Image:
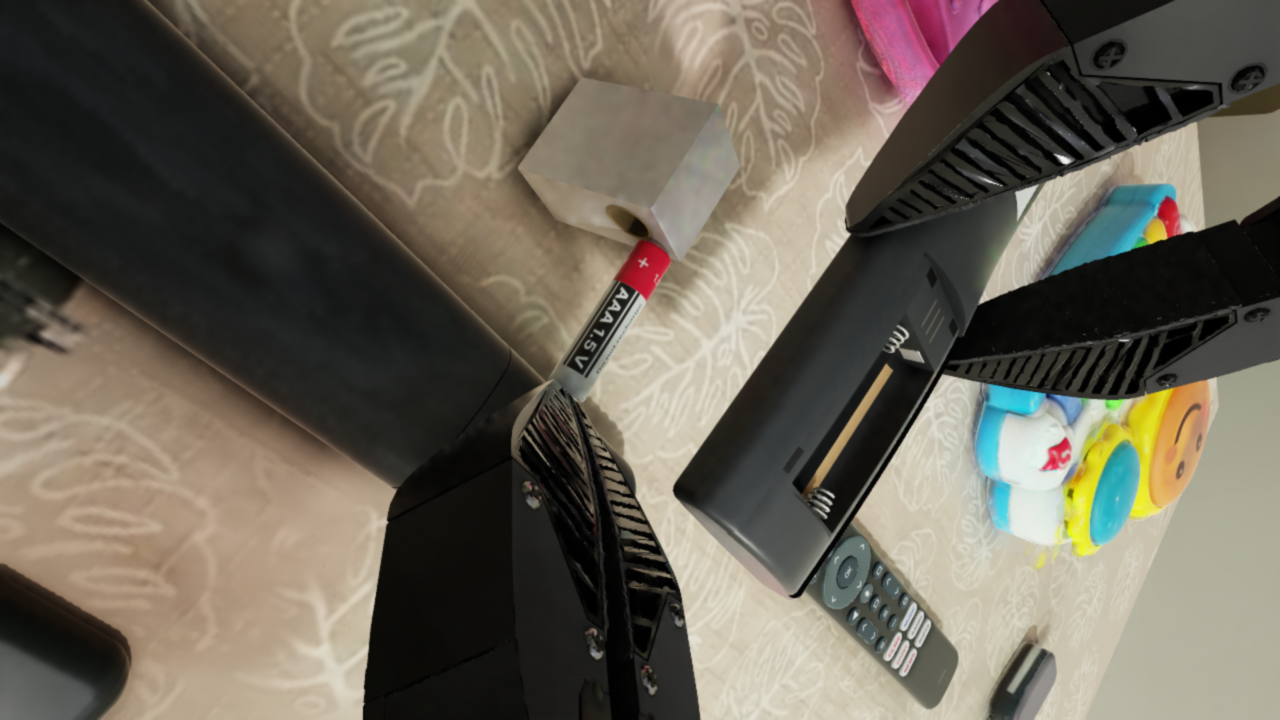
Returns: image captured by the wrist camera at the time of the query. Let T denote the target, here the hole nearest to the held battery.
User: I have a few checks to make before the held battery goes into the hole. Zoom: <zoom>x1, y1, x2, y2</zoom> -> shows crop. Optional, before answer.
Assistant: <zoom>560, 190, 750, 380</zoom>
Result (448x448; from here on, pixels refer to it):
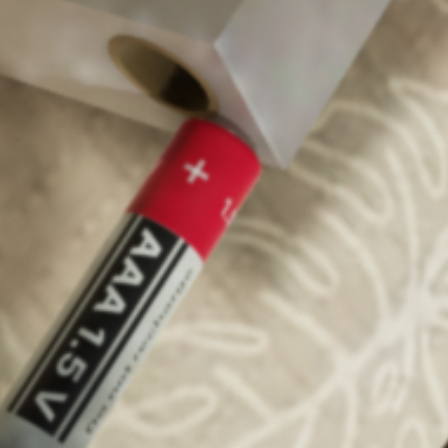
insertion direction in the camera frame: [0.51, -0.83, 0.22]
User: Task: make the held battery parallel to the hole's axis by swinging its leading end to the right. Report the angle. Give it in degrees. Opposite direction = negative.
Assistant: 0
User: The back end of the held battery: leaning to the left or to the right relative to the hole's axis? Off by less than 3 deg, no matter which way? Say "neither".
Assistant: neither
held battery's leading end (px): x=228, y=136
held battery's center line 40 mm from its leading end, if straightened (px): x=34, y=444
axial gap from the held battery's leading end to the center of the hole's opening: 0.3 mm
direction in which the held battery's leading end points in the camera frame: [0.51, -0.83, 0.22]
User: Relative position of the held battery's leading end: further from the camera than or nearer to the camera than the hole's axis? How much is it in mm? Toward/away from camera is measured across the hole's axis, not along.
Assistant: further, 3.0 mm
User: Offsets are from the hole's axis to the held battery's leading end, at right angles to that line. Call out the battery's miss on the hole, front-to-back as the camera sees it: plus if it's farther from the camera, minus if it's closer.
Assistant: +3.0 mm
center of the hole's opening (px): x=163, y=78
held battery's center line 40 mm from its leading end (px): x=32, y=443
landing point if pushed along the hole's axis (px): x=230, y=134
